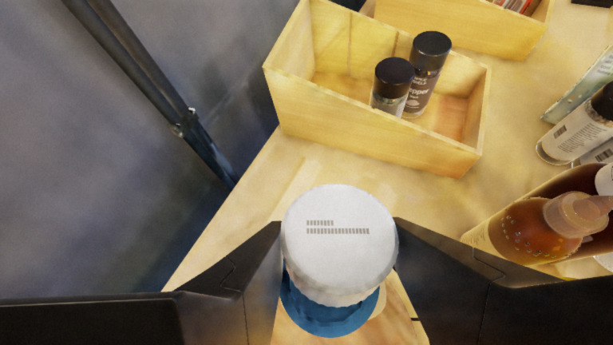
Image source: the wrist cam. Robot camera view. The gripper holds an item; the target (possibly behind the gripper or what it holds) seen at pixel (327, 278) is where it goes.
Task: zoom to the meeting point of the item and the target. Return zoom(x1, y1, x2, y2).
zoom(200, 85, 460, 345)
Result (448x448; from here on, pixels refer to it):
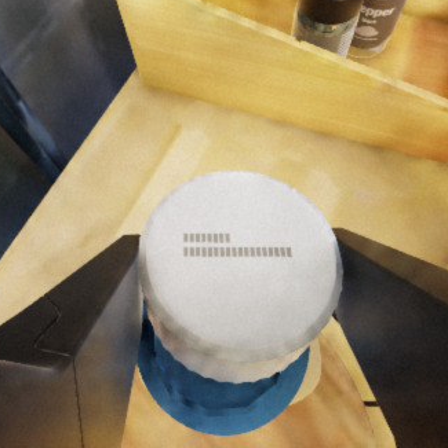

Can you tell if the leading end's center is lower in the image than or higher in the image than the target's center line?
Higher

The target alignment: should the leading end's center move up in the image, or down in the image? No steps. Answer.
Down

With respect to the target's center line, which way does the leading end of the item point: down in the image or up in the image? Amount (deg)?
Down, 10°

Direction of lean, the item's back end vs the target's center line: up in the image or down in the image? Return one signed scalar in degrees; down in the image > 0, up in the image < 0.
-10

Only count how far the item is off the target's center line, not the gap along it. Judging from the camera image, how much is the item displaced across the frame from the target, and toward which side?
3.1 mm toward the right

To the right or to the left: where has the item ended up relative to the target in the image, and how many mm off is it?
To the right, 3.1 mm
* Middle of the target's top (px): [219, 333]
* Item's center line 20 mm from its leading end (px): [239, 254]
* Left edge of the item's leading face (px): [145, 288]
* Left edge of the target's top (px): [146, 334]
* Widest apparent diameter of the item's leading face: 177 px
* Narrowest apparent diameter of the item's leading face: 165 px
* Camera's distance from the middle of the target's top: 12.0 cm
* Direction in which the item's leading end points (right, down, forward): [0.00, 0.60, 0.80]
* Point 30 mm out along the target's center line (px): [214, 318]

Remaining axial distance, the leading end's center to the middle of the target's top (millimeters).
Hard to tell when looking along the axis: probably 1 to 14 mm. A side view would settle it.
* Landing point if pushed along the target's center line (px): [231, 293]
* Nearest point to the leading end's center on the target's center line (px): [219, 331]
